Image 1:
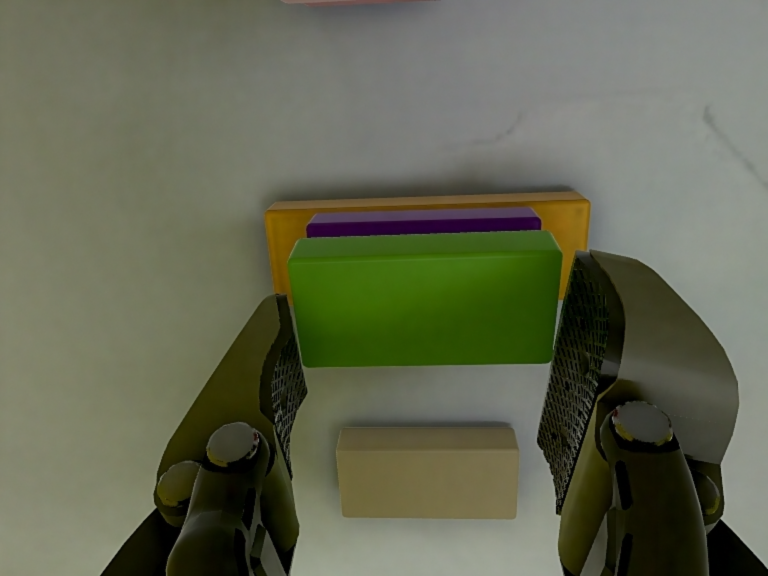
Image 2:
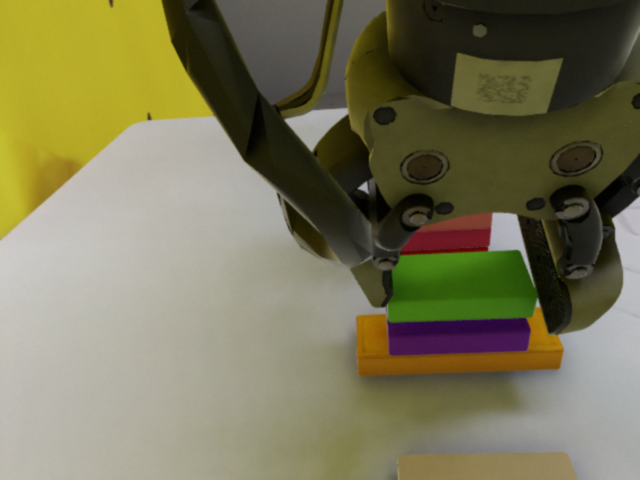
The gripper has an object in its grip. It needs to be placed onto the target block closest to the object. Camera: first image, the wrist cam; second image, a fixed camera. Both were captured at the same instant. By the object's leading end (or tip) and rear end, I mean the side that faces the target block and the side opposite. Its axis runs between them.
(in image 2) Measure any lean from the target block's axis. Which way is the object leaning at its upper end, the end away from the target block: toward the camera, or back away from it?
Toward the camera

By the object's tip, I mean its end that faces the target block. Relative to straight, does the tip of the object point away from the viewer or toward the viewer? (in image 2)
away

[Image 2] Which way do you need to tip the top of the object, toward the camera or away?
away

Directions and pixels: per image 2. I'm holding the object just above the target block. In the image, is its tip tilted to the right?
No

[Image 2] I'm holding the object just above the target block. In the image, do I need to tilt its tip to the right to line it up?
Yes

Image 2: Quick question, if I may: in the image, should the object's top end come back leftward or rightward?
It should come back 2° leftward.
